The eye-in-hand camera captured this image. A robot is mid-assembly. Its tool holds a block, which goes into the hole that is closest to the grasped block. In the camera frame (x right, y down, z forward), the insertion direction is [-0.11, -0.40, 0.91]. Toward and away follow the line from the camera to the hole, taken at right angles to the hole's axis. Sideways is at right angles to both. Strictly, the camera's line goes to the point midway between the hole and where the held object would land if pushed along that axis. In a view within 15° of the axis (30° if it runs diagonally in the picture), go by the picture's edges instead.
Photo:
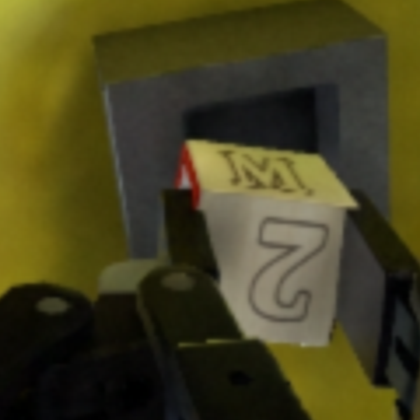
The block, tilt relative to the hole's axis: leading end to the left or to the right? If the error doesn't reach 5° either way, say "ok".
ok

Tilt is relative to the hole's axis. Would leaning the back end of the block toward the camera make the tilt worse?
Yes

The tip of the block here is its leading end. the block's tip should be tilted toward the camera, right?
yes

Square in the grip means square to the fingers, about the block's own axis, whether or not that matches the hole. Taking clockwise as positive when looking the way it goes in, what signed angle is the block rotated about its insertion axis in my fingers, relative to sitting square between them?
7.0°

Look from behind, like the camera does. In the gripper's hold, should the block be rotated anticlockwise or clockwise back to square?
It should be rotated anticlockwise by 7.0 degrees.

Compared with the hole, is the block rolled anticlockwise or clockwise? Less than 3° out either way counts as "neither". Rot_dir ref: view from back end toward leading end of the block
Clockwise

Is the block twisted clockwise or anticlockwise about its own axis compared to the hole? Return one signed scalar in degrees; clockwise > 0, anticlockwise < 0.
16.5

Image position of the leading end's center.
x=241, y=209

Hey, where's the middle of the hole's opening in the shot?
x=265, y=163

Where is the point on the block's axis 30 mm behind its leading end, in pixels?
x=267, y=267

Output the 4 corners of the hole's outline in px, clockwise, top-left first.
x=180, y=108, x=338, y=81, x=343, y=214, x=196, y=240

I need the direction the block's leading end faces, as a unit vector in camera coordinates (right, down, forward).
[-0.04, -0.28, 0.96]

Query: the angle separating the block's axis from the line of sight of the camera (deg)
23.3°

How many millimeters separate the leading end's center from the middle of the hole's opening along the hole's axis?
15.2 mm

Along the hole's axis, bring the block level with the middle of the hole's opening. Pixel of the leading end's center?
x=226, y=179

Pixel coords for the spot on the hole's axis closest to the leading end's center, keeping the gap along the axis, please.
x=282, y=192

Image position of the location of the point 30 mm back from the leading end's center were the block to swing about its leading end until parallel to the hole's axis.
x=278, y=284
